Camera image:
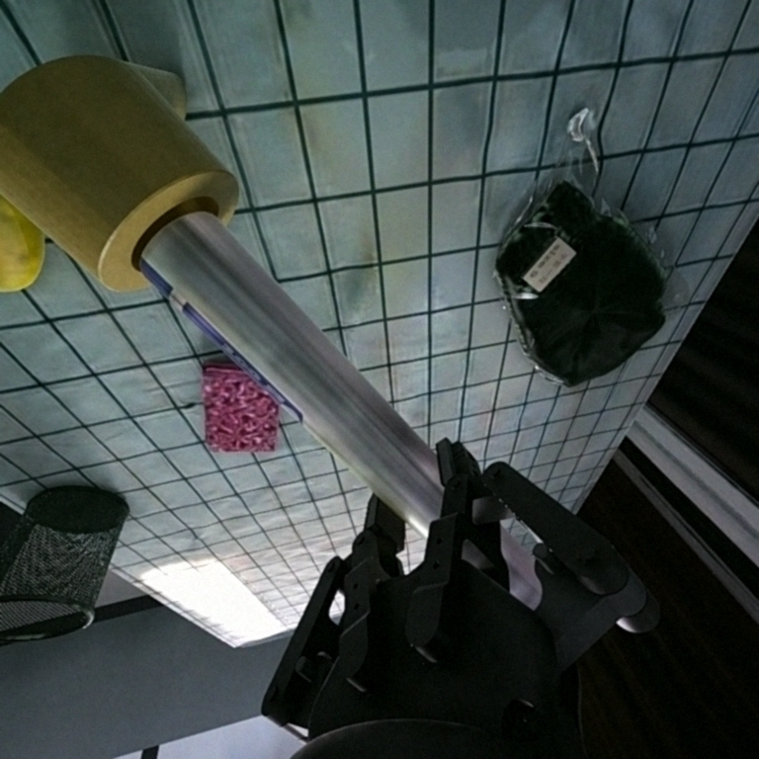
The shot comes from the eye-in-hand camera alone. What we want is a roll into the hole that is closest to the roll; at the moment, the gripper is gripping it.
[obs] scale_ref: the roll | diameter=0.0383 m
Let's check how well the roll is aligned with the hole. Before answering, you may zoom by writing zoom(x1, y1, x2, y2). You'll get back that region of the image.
zoom(50, 100, 490, 540)
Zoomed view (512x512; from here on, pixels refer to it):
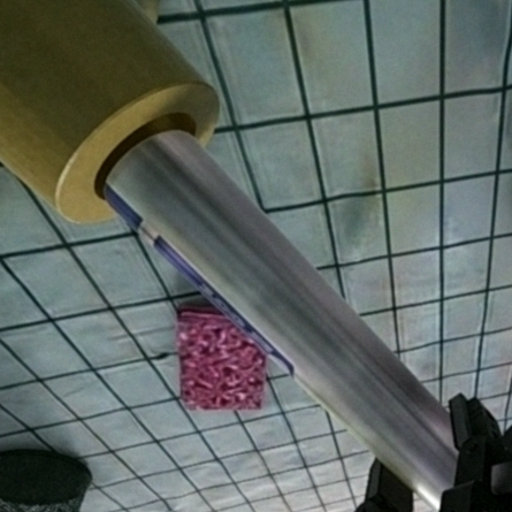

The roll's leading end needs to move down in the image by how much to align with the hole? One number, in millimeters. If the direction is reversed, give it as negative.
-2.0

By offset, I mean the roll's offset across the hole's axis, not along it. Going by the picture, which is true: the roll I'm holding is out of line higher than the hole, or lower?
lower

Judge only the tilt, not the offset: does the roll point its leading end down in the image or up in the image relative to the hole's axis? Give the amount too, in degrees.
1° up

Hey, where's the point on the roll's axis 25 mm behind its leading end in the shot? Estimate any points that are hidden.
x=200, y=219

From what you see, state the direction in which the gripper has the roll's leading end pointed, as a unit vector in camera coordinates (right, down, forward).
[-0.65, -0.71, -0.26]

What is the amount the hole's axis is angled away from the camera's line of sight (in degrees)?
69

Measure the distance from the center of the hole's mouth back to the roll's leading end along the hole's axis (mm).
0.8

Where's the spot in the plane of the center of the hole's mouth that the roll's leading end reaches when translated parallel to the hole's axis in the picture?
x=144, y=162
